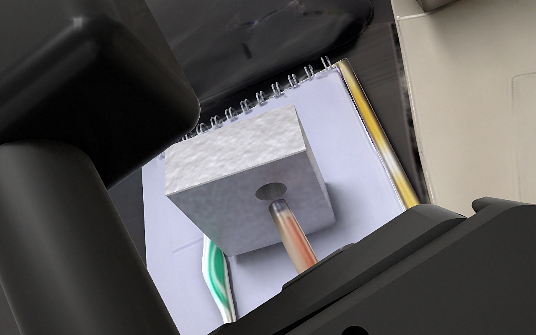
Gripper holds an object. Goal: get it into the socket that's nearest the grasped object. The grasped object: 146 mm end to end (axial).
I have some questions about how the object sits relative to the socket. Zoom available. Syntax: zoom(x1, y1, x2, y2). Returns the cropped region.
zoom(220, 160, 320, 260)
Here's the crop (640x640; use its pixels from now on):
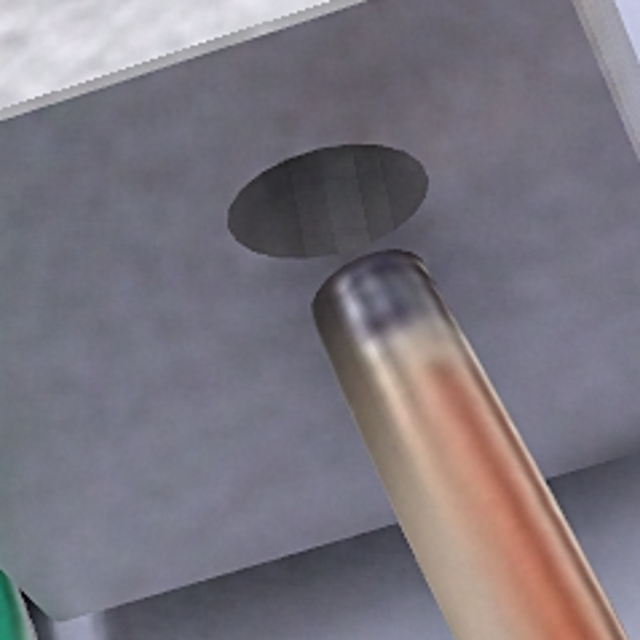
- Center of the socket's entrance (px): (328, 202)
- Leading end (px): (368, 292)
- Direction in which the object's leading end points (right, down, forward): [-0.34, -0.64, 0.69]
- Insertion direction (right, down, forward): [-0.15, -0.78, 0.60]
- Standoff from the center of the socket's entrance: 3.1 mm
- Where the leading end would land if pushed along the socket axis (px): (361, 257)
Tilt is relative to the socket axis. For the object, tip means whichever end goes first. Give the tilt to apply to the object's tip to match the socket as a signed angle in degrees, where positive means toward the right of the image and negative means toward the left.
+12°
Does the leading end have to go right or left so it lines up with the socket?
Left
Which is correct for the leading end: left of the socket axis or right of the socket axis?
Right
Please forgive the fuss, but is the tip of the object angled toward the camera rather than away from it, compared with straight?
No
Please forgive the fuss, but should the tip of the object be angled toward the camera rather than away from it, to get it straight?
Yes
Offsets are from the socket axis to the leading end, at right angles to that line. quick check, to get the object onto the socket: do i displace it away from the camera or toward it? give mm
toward the camera, 8.0 mm
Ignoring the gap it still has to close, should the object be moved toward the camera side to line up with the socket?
Yes
